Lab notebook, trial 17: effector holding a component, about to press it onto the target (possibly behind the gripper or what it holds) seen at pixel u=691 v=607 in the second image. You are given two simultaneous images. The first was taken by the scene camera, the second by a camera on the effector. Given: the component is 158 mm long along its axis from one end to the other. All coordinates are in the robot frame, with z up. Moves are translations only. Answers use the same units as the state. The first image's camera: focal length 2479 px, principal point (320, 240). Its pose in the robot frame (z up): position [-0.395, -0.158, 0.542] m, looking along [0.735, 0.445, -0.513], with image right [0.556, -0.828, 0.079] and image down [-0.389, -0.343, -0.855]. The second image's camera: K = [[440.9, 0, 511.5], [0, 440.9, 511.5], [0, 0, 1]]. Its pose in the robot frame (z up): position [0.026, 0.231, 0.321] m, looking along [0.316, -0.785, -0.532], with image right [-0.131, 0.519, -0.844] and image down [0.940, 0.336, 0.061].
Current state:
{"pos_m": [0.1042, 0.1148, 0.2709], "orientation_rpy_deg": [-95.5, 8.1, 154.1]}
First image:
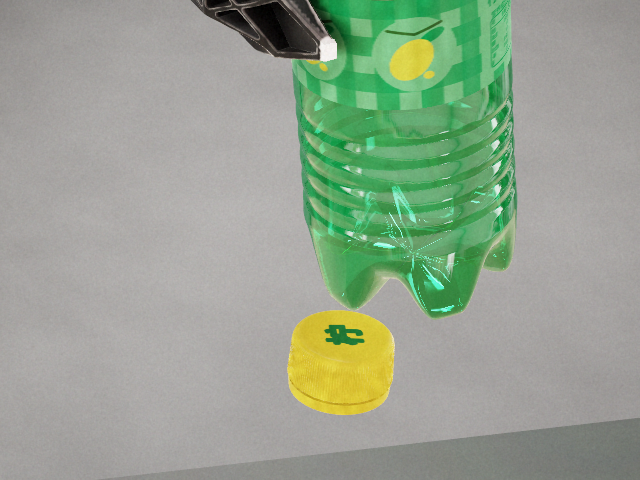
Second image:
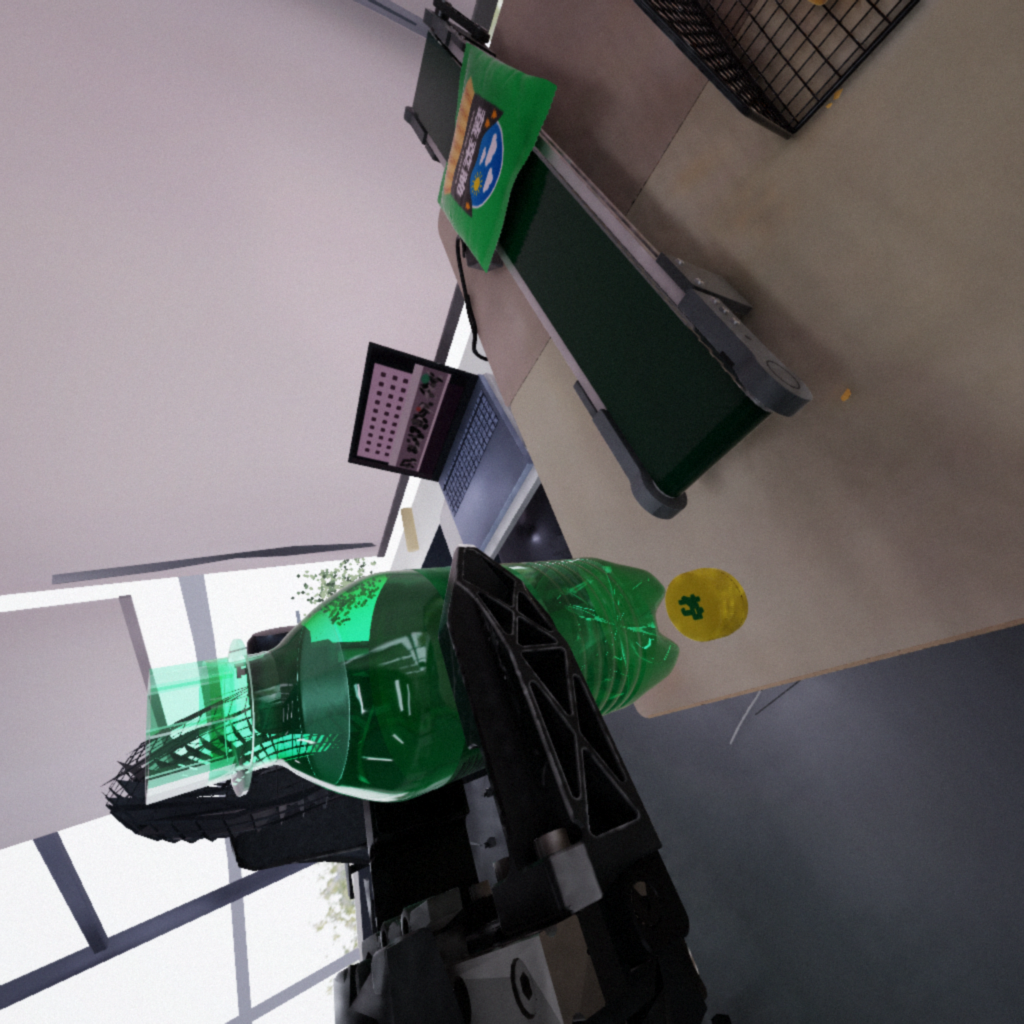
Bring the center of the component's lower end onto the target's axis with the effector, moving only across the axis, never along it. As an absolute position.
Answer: [0.0926, 0.1286, 0.2709]
